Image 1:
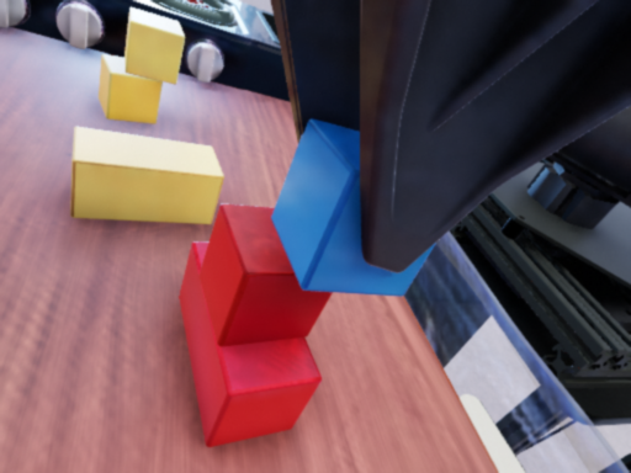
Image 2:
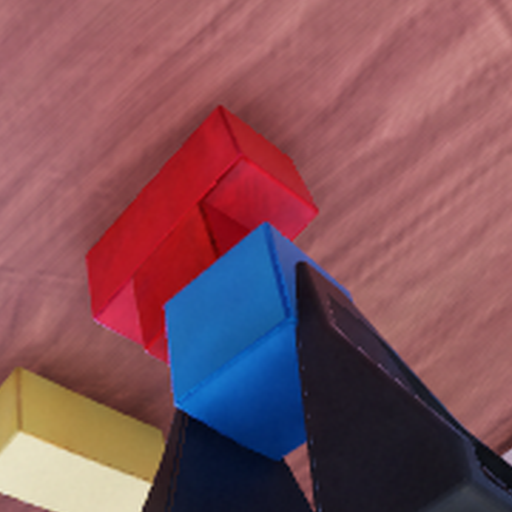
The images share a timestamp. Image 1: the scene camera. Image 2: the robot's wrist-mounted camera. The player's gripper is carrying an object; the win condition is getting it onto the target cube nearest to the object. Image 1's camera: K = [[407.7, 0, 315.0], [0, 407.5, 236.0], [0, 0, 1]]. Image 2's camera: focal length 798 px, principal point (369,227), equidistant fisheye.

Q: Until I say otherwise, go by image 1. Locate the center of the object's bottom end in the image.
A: (333,256)
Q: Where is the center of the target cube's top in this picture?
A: (281,237)
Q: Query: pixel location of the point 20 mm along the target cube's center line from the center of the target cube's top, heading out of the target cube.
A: (306,177)
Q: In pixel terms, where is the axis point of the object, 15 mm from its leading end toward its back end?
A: (356,207)
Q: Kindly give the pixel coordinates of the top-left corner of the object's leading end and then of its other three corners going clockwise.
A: (269,218), (357,231), (404,298), (300,292)
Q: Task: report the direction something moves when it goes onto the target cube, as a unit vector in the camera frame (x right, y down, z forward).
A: [-0.35, 0.76, 0.55]
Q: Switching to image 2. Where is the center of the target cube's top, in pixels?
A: (231,337)
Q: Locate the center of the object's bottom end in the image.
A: (257,297)
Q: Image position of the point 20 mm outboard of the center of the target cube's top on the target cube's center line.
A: (251,398)
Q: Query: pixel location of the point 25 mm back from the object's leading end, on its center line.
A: (277,383)
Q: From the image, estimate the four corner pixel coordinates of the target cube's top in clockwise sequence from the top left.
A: (224,263), (319,321), (237,400), (140,352)
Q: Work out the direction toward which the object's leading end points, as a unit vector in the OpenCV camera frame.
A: [-0.25, -0.58, 0.77]
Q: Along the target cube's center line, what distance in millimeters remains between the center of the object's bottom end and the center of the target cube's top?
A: 6.6 mm
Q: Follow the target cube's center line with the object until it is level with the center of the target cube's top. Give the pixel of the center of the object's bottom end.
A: (250,279)
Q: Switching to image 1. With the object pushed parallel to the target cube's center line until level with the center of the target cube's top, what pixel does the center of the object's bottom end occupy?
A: (324,274)
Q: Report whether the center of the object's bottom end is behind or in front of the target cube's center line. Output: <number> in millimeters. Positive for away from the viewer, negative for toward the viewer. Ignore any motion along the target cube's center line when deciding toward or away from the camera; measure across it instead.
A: -7.6
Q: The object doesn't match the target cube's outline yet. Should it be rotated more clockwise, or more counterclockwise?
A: It should be rotated more counterclockwise.
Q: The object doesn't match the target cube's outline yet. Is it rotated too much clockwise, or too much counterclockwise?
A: It's rotated too much clockwise.
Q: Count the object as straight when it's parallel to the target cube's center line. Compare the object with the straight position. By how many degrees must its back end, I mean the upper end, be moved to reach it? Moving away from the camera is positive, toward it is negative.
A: -5°
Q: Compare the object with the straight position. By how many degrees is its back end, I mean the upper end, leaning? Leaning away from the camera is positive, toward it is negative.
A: +5°
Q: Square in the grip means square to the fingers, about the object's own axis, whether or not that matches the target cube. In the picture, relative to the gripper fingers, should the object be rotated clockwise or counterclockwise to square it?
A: It should be rotated counterclockwise.
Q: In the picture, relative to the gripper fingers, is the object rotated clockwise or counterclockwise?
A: It's rotated clockwise.
